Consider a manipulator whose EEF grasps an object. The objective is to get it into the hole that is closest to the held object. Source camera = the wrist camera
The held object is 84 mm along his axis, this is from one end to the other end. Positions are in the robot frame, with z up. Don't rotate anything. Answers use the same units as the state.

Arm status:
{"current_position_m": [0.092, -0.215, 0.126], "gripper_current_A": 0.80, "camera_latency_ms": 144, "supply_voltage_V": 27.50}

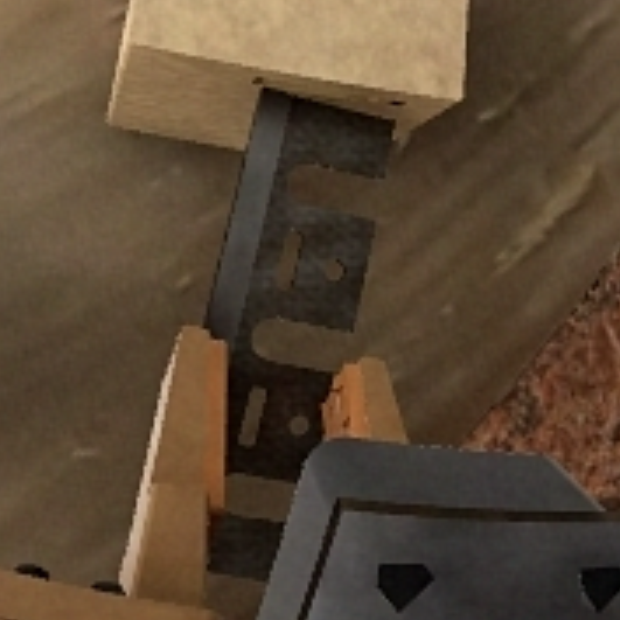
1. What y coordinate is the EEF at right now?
-0.215 m
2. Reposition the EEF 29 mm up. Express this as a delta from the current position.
[0.000, 0.000, 0.029]
